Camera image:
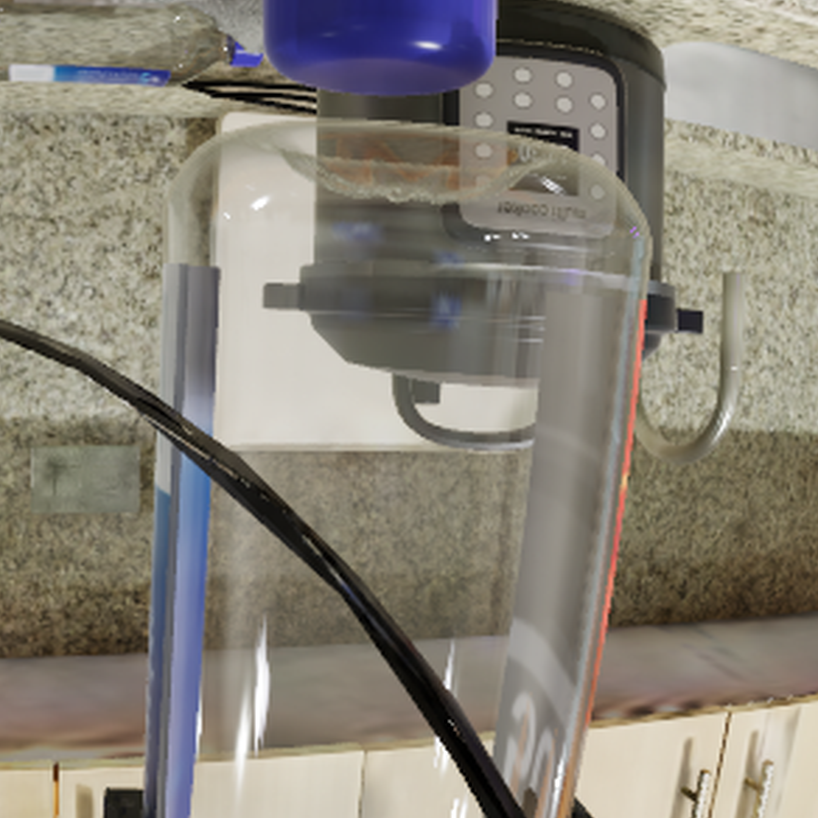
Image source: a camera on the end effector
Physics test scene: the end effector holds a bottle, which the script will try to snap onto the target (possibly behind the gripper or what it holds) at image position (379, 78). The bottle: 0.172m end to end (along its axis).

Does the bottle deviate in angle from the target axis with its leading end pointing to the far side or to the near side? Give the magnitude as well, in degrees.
2° to the near side

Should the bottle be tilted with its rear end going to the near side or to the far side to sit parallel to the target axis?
Near side

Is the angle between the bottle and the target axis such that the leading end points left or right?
Right

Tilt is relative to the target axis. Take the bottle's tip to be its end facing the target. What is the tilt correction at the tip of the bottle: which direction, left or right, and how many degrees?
Left, 2°
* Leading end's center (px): (404, 145)
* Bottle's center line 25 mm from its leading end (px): (394, 328)
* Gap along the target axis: 8.3 mm
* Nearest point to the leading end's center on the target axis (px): (379, 139)
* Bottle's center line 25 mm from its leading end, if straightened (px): (400, 329)
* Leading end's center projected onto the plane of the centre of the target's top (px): (404, 86)
